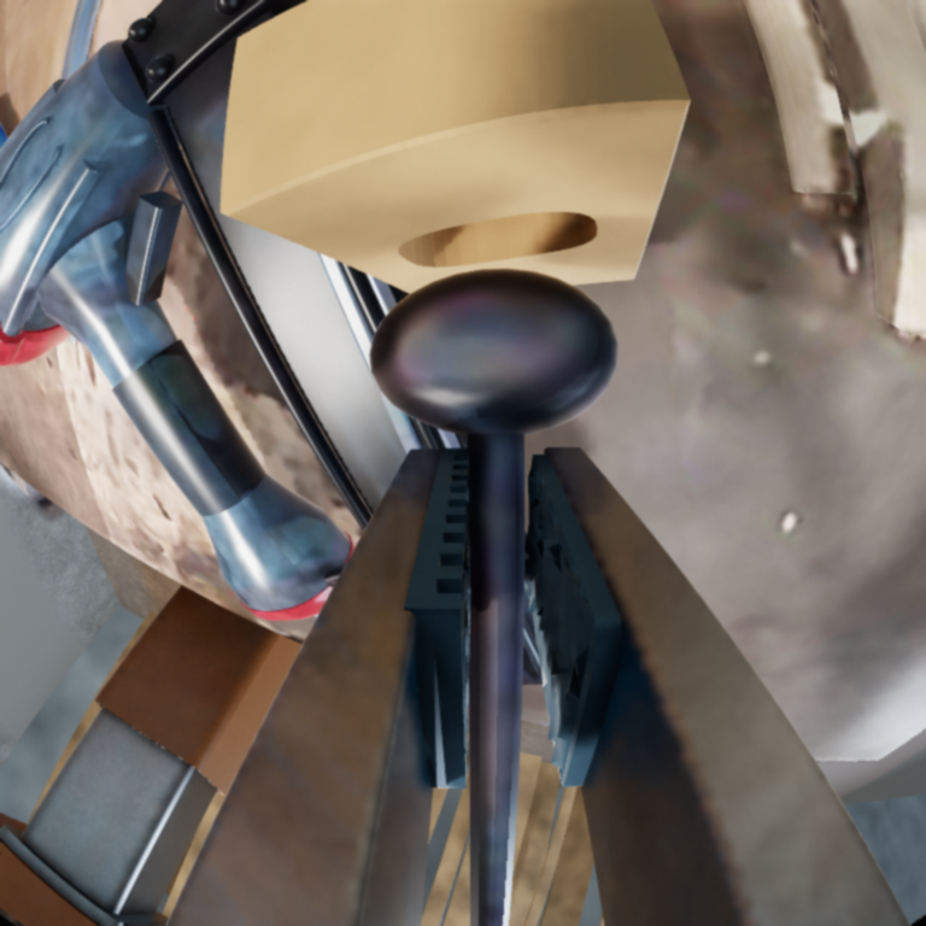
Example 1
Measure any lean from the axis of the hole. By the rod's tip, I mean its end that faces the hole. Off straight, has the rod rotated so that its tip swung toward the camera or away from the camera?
Away from the camera

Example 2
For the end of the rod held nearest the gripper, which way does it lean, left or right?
left

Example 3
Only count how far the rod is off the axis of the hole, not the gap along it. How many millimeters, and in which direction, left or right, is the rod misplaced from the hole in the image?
2.3 mm, left

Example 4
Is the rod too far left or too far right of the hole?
left

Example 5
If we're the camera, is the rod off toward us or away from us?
toward us

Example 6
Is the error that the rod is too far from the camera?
No
